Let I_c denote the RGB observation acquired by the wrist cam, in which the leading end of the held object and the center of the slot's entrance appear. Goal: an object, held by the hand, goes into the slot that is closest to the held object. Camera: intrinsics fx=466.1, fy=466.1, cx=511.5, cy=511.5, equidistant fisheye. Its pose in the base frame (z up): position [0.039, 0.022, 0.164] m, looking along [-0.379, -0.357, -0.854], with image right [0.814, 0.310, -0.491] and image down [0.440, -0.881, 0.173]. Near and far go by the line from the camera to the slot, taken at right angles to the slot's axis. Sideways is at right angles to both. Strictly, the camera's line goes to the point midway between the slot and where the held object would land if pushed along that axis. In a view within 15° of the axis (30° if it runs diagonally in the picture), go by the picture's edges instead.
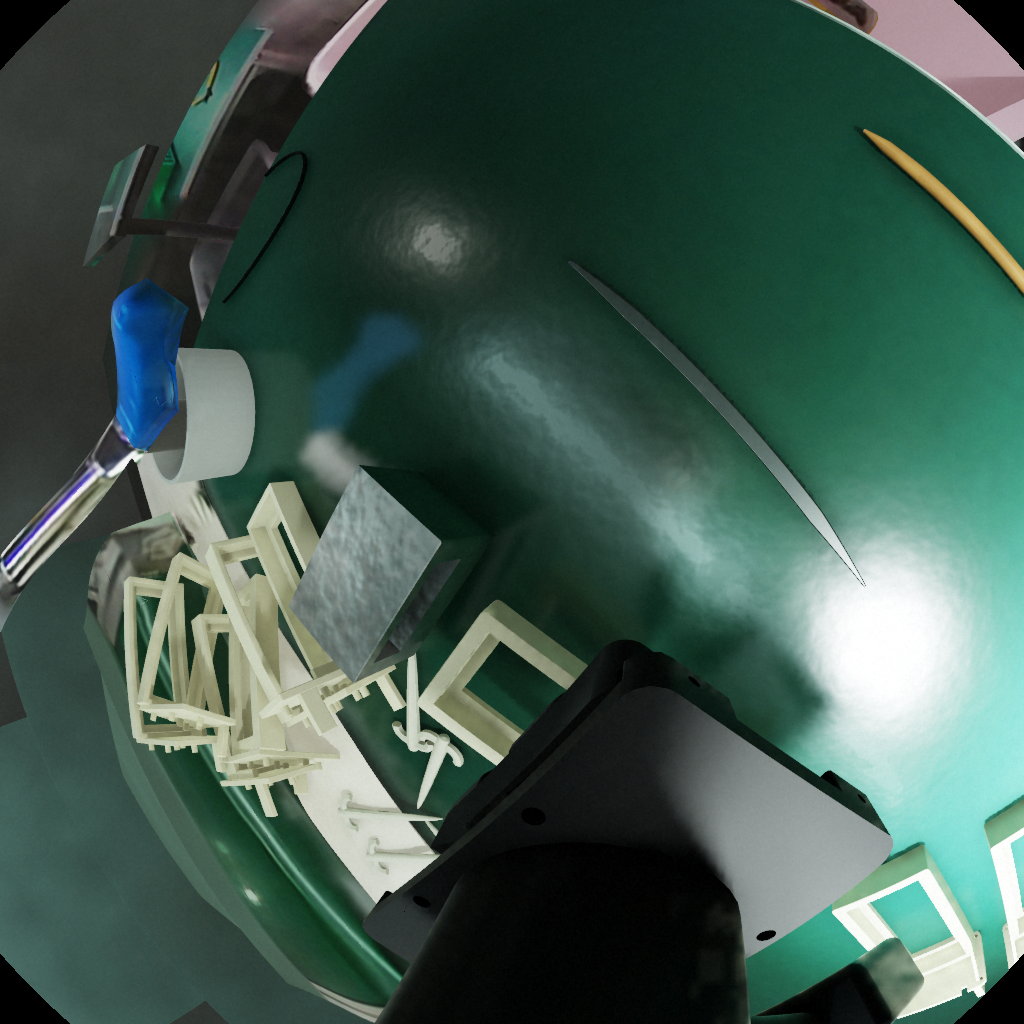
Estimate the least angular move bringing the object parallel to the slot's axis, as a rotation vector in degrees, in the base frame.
[-2, -8, 1]
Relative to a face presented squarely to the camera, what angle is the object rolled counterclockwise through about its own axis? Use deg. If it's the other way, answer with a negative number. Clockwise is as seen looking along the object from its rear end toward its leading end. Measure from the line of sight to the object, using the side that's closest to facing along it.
31
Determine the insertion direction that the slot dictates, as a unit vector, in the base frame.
[-0.98, 0.19, 0.00]
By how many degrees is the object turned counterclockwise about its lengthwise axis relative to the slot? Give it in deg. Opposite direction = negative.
-1
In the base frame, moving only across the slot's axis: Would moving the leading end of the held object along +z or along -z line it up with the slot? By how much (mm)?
-z, 0.3 mm
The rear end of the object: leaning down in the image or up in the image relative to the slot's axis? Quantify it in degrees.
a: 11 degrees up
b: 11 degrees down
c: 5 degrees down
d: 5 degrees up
d
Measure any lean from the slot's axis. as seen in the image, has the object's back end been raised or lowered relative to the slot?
it's been raised.
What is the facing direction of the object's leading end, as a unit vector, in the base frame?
[-0.97, 0.21, 0.14]
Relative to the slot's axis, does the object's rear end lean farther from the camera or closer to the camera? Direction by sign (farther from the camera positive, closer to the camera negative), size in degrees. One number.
7
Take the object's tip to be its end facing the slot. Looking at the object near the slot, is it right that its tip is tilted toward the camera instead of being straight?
Yes
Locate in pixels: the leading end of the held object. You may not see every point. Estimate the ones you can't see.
(454, 652)
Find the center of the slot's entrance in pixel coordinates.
(415, 612)
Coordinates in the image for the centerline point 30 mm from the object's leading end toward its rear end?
(516, 699)
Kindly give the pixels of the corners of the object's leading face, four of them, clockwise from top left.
(482, 609), (496, 597), (431, 686), (414, 703)
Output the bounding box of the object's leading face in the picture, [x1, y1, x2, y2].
[414, 597, 496, 703]
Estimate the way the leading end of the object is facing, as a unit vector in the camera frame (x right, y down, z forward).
[-0.79, -0.58, 0.17]
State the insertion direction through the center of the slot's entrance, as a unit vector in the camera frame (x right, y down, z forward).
[-0.74, -0.60, 0.31]
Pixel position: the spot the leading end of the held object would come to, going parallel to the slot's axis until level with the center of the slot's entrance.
(414, 614)
